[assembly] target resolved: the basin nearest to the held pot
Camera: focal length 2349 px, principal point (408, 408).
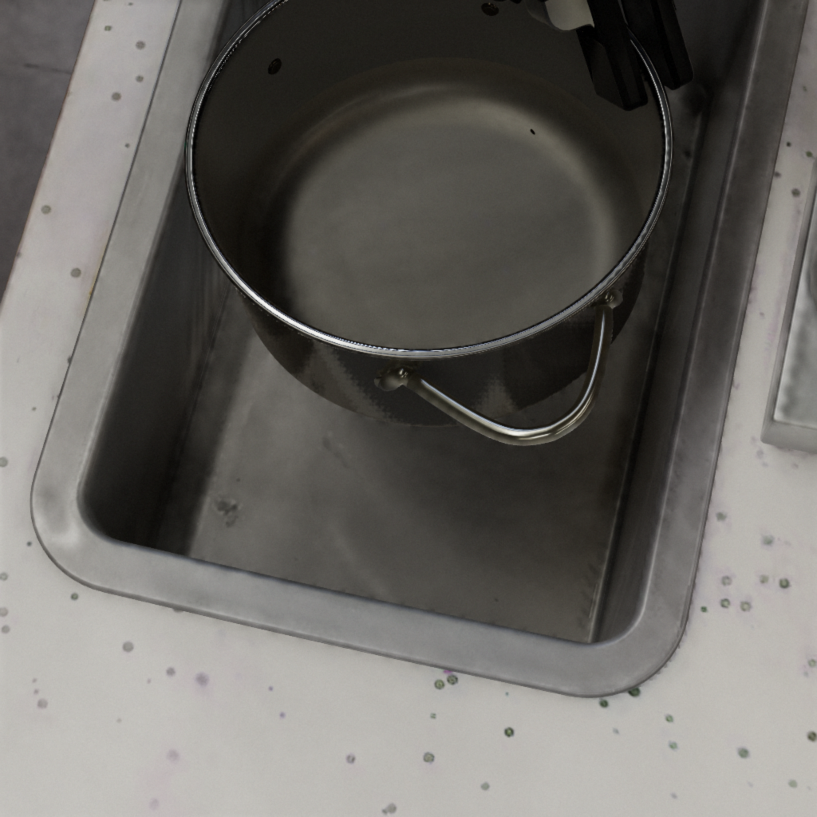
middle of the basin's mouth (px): (436, 230)
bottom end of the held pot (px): (441, 256)
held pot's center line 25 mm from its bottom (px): (436, 212)
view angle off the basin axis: 25 degrees
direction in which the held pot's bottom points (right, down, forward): [0.07, 0.44, 0.90]
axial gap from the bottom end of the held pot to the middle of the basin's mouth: 0.0070 m
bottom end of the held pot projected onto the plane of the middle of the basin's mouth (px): (441, 266)
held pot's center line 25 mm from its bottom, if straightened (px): (441, 219)

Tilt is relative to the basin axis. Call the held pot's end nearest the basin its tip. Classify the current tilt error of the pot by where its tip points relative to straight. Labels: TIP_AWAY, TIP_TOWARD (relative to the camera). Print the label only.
TIP_TOWARD

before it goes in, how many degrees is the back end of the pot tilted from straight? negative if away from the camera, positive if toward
-5°

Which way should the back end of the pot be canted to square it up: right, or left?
It should be canted right.

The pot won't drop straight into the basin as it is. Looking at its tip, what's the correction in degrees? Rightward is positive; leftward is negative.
-3°

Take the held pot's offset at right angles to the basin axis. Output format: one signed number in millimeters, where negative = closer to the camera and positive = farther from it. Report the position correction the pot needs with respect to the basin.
11.4
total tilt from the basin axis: 6 degrees
